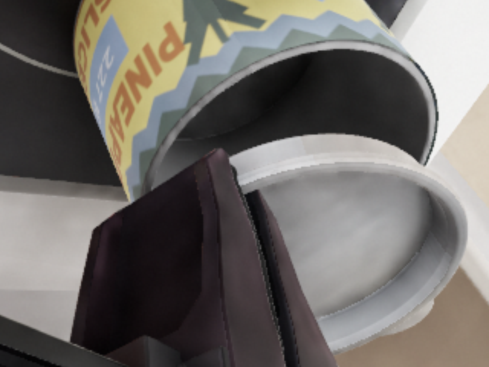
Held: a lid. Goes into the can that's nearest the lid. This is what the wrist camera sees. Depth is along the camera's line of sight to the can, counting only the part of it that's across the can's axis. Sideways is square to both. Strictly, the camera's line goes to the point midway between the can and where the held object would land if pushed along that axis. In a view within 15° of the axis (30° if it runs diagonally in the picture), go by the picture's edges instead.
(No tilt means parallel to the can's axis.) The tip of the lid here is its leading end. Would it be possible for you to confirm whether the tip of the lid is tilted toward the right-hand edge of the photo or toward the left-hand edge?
It is tilted toward the right-hand edge.

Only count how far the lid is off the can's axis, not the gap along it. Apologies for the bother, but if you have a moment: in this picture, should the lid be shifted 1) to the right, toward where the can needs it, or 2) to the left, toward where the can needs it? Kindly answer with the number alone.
1

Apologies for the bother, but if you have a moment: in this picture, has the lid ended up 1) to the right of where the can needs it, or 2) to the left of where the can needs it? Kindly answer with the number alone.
2

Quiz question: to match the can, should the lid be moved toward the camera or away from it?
Toward it
